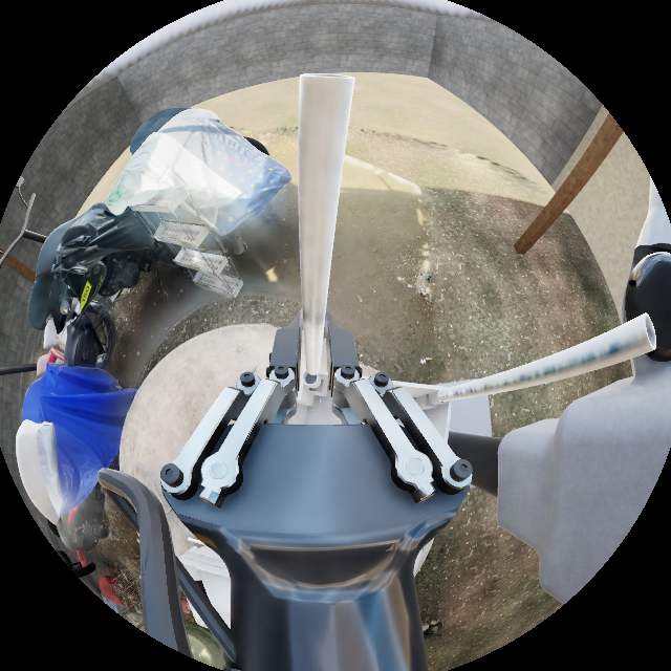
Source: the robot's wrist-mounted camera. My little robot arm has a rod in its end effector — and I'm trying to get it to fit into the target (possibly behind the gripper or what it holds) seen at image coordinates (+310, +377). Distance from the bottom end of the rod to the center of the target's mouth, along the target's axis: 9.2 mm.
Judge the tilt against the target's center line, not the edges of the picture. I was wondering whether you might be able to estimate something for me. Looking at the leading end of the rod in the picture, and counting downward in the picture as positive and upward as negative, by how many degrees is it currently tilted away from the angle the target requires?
+8°
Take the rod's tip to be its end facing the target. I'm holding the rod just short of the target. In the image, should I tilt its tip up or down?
Up
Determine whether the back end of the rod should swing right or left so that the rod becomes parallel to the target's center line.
left
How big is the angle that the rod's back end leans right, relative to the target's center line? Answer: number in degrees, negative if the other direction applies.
7
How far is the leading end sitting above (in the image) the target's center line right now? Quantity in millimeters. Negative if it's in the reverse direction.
8.0
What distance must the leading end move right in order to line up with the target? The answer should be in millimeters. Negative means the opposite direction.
-4.2
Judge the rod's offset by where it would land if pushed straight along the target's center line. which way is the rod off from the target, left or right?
right
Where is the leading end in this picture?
(312, 368)
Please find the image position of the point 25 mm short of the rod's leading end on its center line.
(313, 361)
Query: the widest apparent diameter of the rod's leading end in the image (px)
14
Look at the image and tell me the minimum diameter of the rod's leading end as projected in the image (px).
13
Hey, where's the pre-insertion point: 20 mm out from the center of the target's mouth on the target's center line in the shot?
(307, 374)
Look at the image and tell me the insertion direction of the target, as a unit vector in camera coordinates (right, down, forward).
[0.03, 0.30, 0.95]
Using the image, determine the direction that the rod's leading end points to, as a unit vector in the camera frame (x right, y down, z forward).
[-0.09, 0.42, 0.90]
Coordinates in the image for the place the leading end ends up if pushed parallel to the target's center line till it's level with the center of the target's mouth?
(314, 370)
